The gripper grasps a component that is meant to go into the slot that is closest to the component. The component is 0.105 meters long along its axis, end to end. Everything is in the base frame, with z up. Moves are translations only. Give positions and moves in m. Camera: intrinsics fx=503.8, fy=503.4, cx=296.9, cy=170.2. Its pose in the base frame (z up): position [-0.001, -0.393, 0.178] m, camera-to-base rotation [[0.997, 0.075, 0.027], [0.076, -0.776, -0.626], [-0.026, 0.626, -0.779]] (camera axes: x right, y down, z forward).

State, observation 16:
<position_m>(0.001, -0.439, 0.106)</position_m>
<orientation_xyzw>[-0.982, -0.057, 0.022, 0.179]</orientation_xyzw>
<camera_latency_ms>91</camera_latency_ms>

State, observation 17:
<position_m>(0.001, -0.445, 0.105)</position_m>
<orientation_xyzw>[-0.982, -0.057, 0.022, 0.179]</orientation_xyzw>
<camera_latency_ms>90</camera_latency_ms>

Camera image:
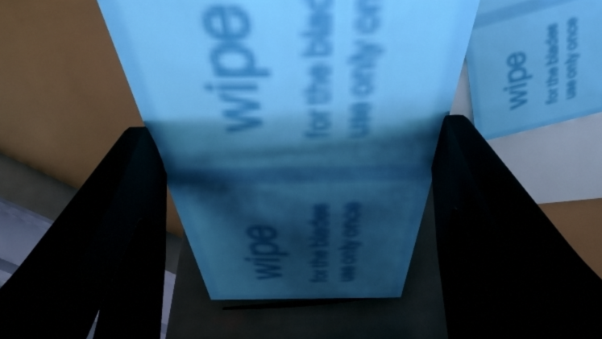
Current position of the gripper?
(0.001, -0.445, 0.105)
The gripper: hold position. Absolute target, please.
(0.001, -0.445, 0.105)
